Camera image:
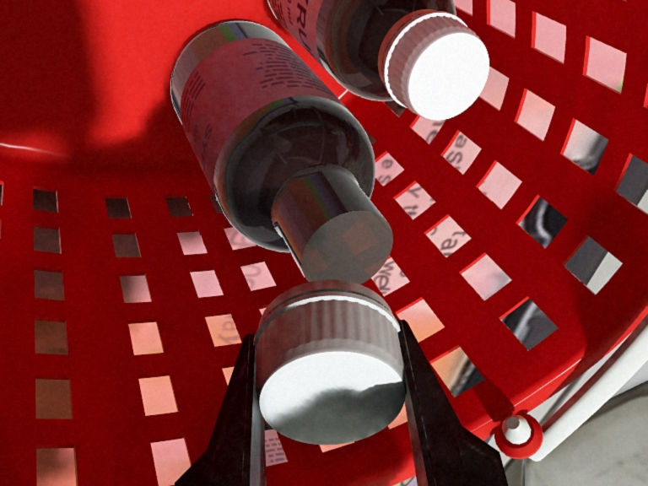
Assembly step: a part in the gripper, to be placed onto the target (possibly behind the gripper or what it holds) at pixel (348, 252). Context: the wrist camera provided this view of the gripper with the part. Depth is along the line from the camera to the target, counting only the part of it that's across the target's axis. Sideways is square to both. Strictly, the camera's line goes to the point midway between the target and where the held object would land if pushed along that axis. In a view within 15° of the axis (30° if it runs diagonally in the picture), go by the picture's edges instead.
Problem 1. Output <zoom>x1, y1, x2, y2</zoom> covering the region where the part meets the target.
<zoom>140, 136, 490, 486</zoom>
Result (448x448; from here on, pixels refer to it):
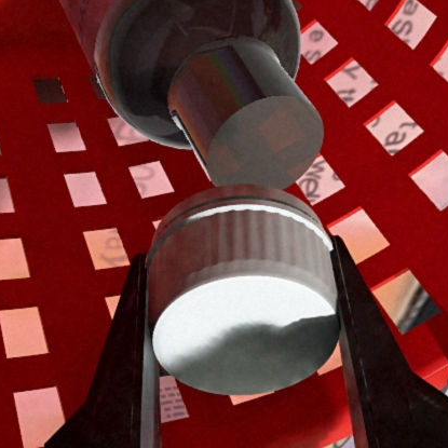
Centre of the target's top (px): [266, 149]
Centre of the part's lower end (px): [238, 247]
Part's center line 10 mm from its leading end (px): [242, 294]
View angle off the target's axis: 44.3°
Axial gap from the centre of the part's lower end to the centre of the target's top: 12 mm
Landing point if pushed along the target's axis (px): [213, 201]
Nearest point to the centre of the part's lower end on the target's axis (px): [295, 193]

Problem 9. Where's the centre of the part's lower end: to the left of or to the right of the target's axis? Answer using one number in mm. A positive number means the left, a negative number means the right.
12

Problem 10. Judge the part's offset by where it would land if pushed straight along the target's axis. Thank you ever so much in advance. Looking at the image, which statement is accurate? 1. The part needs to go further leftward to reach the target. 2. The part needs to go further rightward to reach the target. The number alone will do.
2

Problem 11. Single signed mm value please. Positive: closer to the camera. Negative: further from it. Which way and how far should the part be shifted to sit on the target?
4

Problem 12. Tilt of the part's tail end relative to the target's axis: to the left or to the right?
Left
